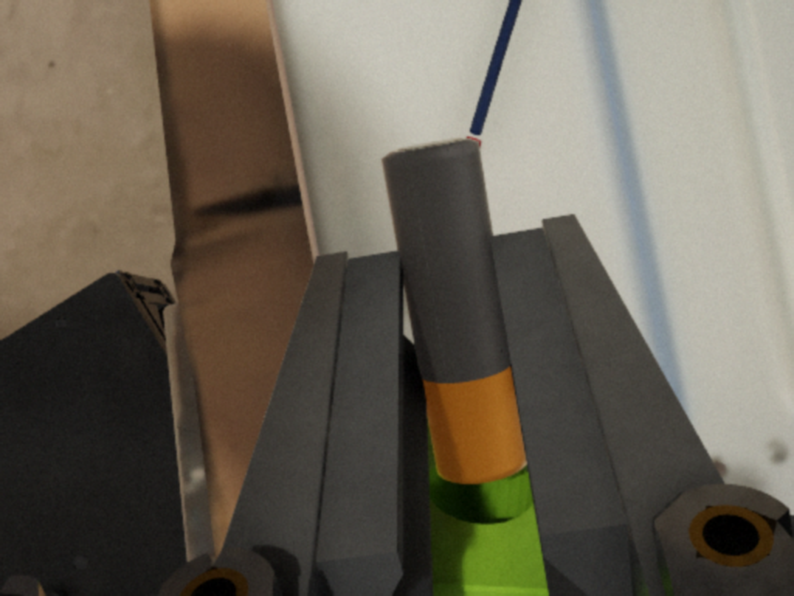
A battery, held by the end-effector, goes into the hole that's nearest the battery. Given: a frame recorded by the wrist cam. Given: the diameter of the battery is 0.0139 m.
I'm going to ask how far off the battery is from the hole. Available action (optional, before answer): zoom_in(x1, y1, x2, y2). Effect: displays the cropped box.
zoom_in(280, 156, 720, 596)
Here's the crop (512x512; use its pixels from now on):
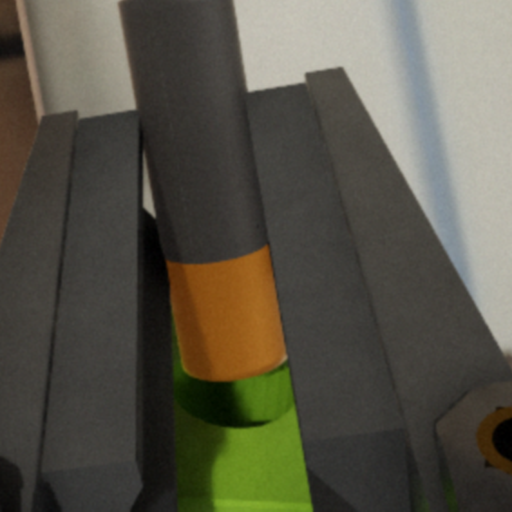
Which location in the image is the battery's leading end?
[237, 370]
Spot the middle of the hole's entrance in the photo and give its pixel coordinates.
[233, 384]
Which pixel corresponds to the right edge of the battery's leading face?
[284, 364]
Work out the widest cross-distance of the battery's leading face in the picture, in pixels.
94
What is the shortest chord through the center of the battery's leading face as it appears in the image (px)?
39
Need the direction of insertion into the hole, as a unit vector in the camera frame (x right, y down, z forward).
[-0.02, 0.88, 0.47]
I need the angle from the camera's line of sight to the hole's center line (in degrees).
50
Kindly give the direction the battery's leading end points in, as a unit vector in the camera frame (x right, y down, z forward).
[0.18, 0.96, 0.21]
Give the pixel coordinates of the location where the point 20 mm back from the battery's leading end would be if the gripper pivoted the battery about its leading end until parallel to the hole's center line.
[247, 240]
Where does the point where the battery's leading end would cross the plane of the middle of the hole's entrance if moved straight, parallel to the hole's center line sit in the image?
[236, 386]
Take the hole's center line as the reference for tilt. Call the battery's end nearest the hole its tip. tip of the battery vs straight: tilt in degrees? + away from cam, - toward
-14°
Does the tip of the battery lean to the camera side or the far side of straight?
It leans to the camera side, by 14°.
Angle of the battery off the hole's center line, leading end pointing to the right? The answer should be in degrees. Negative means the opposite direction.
13
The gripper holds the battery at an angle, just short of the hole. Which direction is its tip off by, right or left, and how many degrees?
Right, 13 degrees
